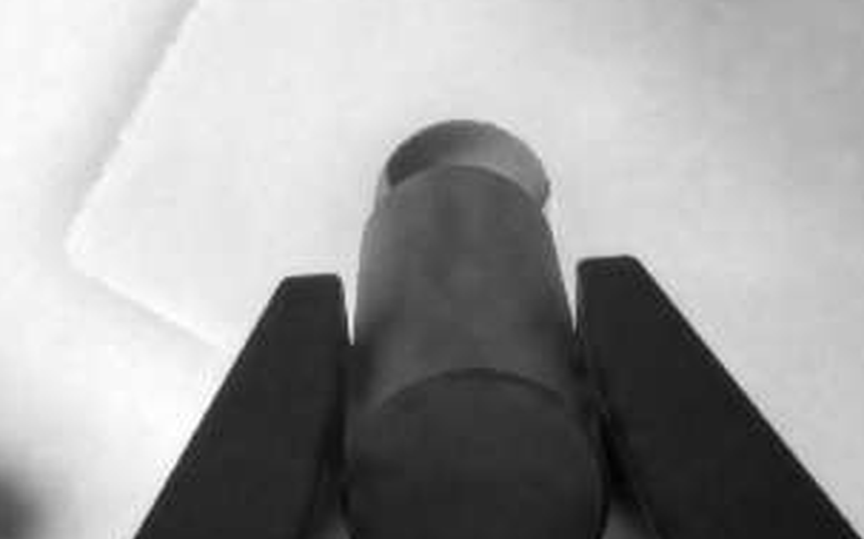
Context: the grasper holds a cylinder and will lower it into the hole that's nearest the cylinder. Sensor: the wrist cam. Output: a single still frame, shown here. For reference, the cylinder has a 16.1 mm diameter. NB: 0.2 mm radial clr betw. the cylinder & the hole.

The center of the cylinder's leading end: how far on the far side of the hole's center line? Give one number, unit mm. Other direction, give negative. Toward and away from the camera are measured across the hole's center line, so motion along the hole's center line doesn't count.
-3
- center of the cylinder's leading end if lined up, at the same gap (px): x=452, y=295

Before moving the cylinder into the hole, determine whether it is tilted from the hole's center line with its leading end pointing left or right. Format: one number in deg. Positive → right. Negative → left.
-4

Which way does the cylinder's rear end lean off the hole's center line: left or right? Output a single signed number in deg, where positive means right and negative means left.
4
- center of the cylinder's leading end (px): x=457, y=258

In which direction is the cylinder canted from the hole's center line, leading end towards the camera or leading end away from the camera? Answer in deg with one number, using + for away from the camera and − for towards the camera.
1

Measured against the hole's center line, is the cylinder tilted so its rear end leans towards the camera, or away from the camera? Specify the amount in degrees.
1° towards
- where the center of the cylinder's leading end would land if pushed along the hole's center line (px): x=468, y=174
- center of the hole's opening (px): x=464, y=207
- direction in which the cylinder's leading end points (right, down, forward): [0.01, -0.22, 0.98]
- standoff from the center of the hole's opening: 26 mm
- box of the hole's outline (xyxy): [376, 121, 553, 290]
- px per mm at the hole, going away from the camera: 10.2
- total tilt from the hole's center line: 4°
